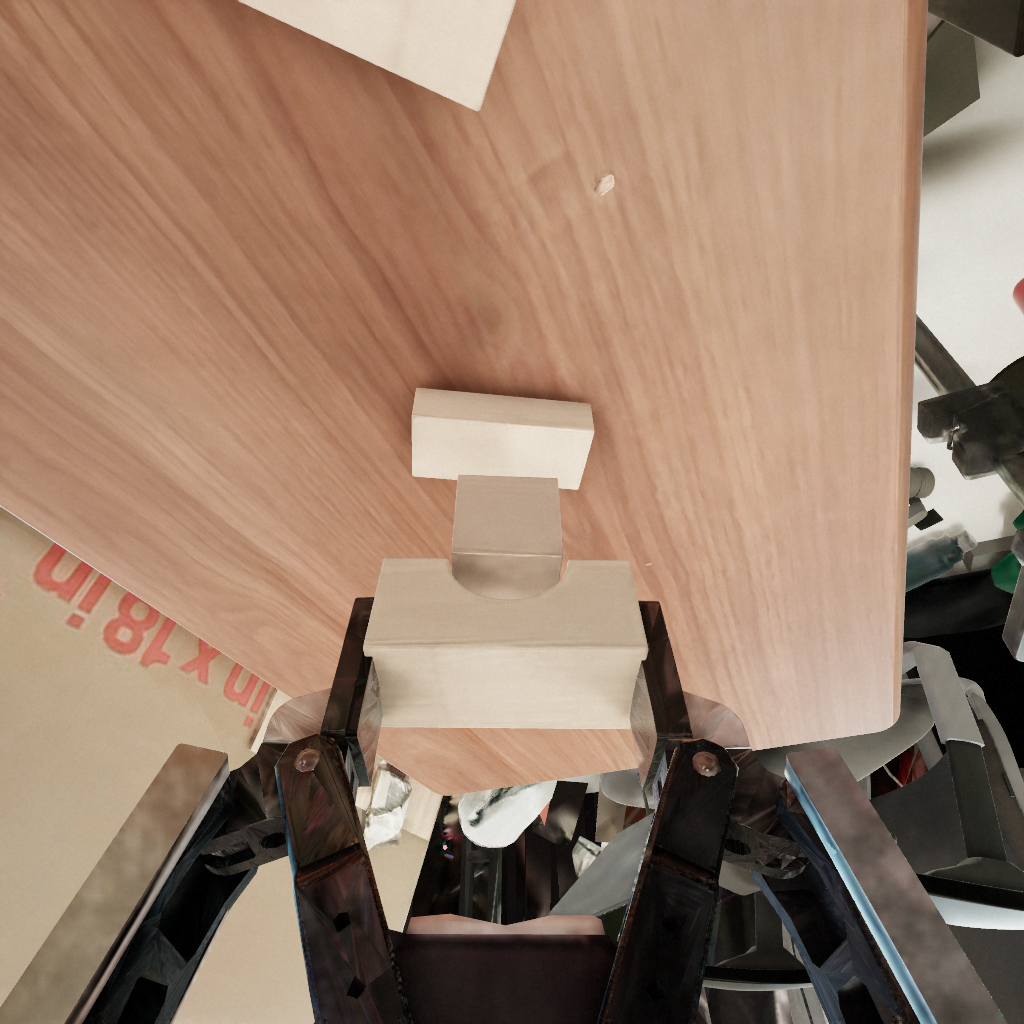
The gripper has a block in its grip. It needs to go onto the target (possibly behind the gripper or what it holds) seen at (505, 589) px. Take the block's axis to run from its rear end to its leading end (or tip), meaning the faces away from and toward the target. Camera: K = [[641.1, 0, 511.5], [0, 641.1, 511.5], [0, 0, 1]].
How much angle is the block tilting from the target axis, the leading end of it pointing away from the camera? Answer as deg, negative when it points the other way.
10.8

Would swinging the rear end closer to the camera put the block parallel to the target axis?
No

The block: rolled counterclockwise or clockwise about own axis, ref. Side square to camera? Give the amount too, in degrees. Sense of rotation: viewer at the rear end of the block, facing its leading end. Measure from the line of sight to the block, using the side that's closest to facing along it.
Clockwise, 0.4 degrees

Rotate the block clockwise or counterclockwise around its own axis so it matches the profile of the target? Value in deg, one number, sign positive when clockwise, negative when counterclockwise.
1.5

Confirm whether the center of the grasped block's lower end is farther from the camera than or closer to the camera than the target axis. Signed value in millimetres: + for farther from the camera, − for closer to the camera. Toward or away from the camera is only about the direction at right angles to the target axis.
-4.8

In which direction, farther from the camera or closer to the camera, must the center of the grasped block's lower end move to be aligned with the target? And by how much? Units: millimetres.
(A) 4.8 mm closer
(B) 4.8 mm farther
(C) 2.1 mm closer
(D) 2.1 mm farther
B
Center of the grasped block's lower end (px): (506, 599)
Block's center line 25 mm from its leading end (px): (505, 677)
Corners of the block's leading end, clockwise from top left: (383, 556), (629, 559), (616, 638), (394, 636)
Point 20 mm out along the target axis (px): (504, 654)
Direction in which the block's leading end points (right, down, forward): [0.00, -0.60, 0.80]
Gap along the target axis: 6.7 mm
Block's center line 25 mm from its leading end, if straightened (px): (505, 688)
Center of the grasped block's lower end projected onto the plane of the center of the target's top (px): (506, 578)
